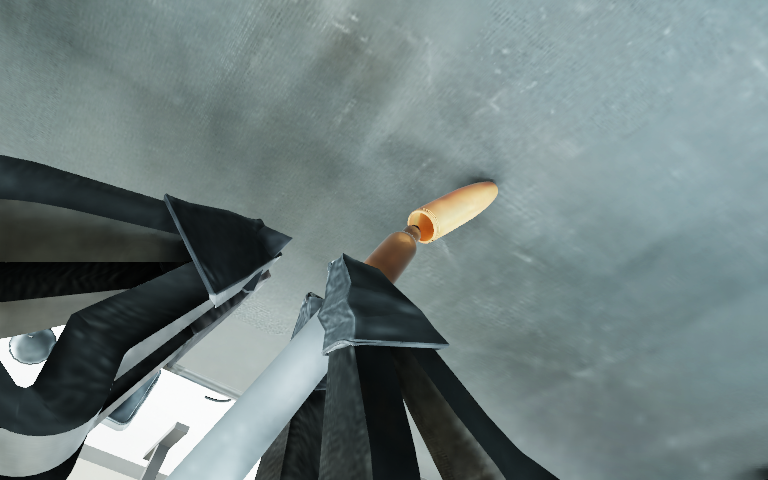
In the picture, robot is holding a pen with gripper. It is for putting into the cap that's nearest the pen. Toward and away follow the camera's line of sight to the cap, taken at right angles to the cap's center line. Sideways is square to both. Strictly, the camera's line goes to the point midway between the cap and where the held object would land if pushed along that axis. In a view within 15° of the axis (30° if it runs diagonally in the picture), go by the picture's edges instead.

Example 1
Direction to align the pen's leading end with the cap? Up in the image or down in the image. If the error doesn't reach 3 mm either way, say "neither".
neither
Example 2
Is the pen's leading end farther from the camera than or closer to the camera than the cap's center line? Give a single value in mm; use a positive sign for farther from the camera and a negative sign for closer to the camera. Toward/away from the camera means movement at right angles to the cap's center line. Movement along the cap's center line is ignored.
-6
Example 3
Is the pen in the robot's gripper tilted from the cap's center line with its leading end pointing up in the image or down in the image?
Up
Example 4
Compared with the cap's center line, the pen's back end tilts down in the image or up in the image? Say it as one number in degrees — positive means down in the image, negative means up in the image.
13
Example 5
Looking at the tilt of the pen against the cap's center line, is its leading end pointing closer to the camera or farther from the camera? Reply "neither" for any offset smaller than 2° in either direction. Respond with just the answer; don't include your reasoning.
Farther
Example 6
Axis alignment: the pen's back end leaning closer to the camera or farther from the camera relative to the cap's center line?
Closer
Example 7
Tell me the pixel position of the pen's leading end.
(417, 227)
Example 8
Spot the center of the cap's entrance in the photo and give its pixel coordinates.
(421, 227)
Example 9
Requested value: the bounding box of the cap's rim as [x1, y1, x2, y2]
[409, 212, 433, 241]
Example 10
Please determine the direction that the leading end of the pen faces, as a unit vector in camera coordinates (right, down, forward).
[0.43, -0.47, 0.77]
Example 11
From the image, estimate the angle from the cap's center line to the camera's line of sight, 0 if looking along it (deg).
42
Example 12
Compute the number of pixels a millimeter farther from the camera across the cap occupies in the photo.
2.0
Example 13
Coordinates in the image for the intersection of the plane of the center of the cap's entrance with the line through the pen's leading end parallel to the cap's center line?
(430, 220)
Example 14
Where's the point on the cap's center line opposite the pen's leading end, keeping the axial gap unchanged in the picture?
(408, 234)
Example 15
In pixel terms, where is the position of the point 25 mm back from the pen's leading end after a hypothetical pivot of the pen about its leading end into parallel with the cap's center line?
(369, 252)
